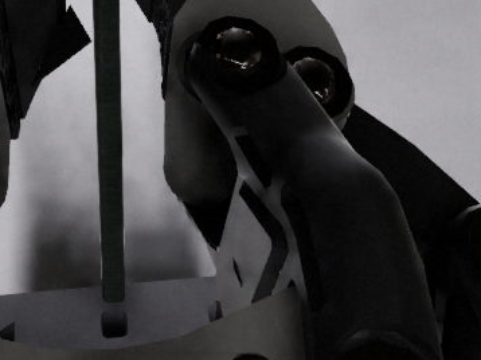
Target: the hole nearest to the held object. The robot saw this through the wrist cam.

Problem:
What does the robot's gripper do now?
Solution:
Tilt the held object's back end 4° towards the camera, pivoting on its leading end. Turn it 3° counterclockwise, as seen from its back end. Move the held object 6.4 mm towards the camera. Then push it straight in.

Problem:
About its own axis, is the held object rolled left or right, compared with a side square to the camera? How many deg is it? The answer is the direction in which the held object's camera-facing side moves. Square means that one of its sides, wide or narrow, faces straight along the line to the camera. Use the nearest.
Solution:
0°
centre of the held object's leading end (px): (113, 294)
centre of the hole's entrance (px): (114, 323)
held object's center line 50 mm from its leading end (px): (109, 147)

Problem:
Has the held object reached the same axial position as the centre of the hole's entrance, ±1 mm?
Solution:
yes
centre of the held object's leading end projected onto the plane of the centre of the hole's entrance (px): (113, 295)
